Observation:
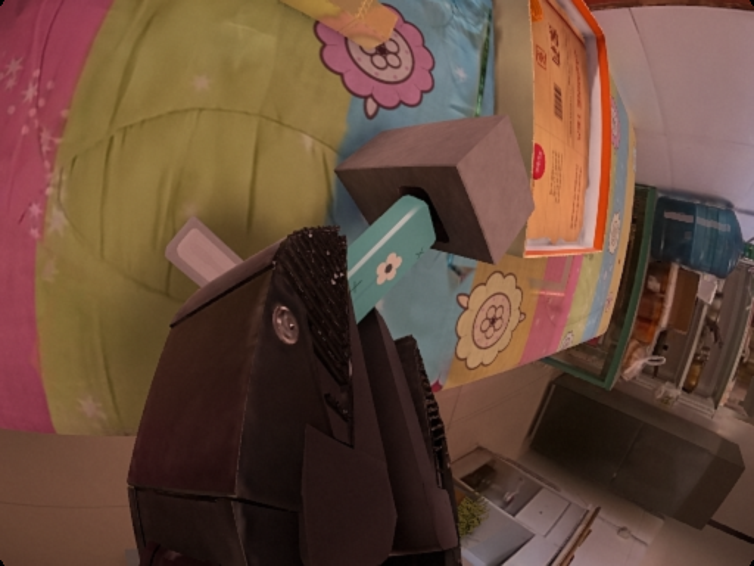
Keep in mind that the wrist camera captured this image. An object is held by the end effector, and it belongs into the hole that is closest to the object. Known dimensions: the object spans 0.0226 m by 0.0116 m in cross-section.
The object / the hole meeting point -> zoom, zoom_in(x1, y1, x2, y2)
zoom_in(320, 120, 510, 310)
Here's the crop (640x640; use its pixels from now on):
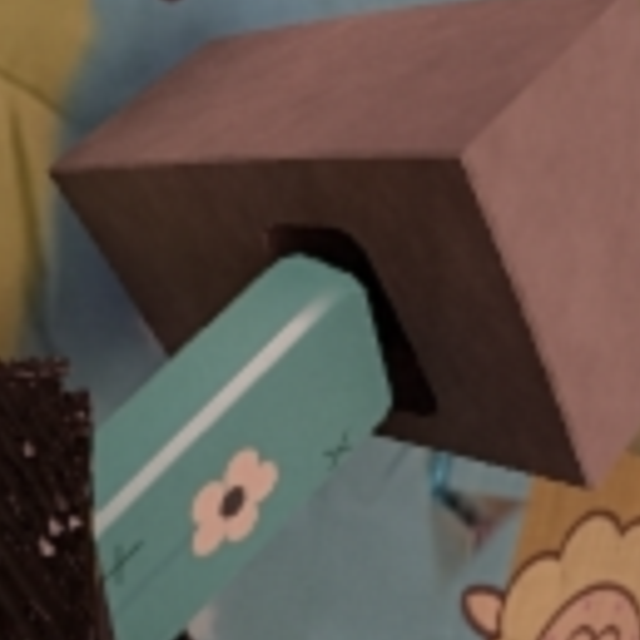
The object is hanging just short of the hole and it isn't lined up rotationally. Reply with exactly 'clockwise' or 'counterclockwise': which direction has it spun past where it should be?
clockwise
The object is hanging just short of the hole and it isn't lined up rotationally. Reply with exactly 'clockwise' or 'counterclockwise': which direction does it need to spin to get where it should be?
counterclockwise
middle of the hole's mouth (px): [351, 322]
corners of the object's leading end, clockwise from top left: [292, 242], [366, 271], [399, 406], [333, 373]
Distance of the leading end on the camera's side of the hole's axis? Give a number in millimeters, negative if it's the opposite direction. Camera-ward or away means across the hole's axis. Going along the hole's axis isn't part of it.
0
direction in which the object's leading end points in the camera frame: [0.68, -0.70, 0.23]
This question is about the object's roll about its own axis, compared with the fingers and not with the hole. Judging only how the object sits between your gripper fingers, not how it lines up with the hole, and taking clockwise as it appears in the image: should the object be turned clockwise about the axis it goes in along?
No
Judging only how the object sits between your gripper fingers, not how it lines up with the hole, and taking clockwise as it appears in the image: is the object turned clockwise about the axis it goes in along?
Yes
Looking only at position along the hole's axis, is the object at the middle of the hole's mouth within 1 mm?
yes
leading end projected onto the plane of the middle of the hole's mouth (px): [351, 323]
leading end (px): [348, 326]
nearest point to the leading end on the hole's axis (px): [348, 325]
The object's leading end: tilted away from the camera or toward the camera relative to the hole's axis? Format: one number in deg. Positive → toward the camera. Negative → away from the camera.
2
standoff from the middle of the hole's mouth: 1 mm
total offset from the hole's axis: 0 mm
